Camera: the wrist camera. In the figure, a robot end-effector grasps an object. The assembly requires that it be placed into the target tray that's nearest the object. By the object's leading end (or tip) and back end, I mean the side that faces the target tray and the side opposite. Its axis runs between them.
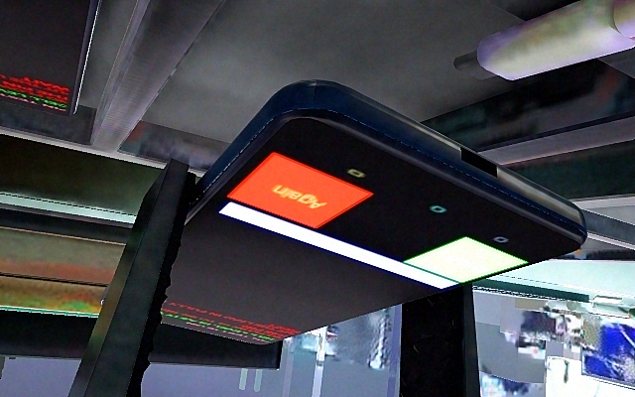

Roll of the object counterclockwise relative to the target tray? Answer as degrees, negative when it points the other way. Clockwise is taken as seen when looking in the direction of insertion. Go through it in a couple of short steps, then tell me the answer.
Across its leading end, its midline runs from (160, 223) to (369, 289)
Matched to the target tray, that would run from (159, 224) to (370, 289)
So it's rolled about 1° clockwise
Answer: -1

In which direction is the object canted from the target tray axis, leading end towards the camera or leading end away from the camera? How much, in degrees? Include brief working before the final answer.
If it were straight, the object would be seen about 88° from end-on
It's seen about 69° from end-on
Its back end leans 88 - 69 = 19° towards the camera, so its leading end points away from the camera
Answer: 19 degrees away

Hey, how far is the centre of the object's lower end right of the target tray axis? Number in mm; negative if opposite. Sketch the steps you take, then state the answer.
Leading end at (275, 260), target tray at (299, 136)
Gap along the axis ≈ 39.6 mm
Pushed straight in, it lands at (292, 136)
Its miss has a component of 7.4 px left
Scale that way ≈ 3.14 px/mm
Offset = 7.4 / 3.14 = 2.4 mm
Answer: -2.4

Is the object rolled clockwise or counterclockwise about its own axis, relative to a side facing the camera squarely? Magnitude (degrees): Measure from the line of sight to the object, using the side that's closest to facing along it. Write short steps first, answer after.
Across its leading end, its midline runs from (160, 223) to (369, 289)
Square to the camera, that would run from (156, 242) to (390, 276)
So it's rolled about 24° clockwise
Answer: 24 degrees clockwise

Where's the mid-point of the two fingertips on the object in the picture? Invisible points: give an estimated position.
(319, 240)

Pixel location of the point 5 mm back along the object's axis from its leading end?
(272, 275)

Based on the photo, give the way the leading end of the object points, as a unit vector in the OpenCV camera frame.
[0.10, -0.87, 0.48]

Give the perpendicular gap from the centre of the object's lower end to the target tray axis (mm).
2.4
